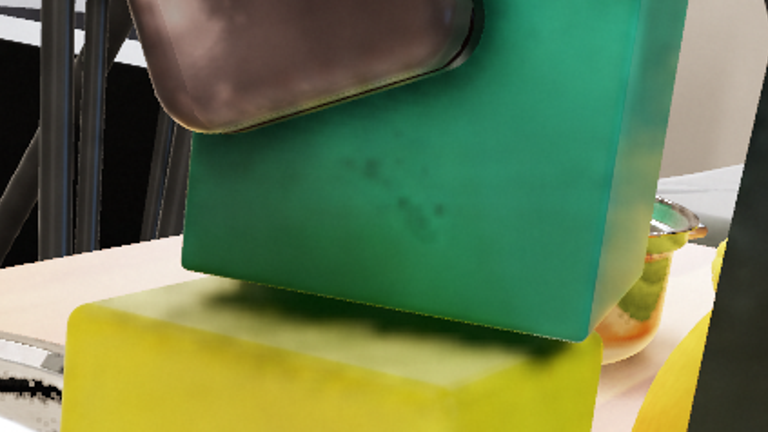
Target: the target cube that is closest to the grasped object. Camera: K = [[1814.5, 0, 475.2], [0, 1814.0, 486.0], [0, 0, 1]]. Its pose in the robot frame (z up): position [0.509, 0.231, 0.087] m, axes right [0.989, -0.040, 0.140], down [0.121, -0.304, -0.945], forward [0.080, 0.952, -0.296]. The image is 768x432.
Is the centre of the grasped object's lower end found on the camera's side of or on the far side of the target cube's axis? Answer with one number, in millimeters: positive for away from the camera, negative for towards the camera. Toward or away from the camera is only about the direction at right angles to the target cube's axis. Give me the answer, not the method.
8.9
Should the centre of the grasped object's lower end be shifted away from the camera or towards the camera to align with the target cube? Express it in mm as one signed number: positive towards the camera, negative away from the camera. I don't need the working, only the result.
8.9
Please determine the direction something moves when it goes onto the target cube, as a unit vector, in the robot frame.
[0.00, 0.00, -1.00]
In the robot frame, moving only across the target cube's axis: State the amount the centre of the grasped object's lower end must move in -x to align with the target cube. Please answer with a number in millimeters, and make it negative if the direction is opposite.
5.3
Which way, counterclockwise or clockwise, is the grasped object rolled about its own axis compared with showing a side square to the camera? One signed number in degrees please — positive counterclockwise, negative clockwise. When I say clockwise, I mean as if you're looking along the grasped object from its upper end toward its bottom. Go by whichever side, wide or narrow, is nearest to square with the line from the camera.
-13
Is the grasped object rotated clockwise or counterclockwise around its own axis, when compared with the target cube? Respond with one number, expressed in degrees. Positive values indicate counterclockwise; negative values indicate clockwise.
11
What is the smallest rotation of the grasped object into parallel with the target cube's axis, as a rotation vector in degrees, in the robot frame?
[0, 0, 0]
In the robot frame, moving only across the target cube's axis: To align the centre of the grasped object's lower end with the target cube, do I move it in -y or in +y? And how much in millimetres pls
8.8 mm -y
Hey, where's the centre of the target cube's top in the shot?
(353, 313)
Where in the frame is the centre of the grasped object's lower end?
(428, 275)
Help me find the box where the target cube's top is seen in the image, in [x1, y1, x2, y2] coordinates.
[61, 251, 613, 394]
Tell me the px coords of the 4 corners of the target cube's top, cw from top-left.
(61, 295), (277, 251), (613, 328), (454, 394)
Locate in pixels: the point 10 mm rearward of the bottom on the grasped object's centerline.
(445, 143)
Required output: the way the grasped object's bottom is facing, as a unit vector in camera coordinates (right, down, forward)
[-0.14, 0.95, 0.30]
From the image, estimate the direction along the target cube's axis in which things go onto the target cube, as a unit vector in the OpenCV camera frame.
[-0.14, 0.94, 0.30]
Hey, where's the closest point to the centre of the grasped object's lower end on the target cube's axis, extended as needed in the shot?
(356, 289)
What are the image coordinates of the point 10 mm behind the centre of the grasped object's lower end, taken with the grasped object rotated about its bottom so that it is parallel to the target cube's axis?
(446, 143)
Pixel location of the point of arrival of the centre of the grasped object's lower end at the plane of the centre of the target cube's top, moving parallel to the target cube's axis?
(425, 297)
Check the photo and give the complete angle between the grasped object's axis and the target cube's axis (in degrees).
0
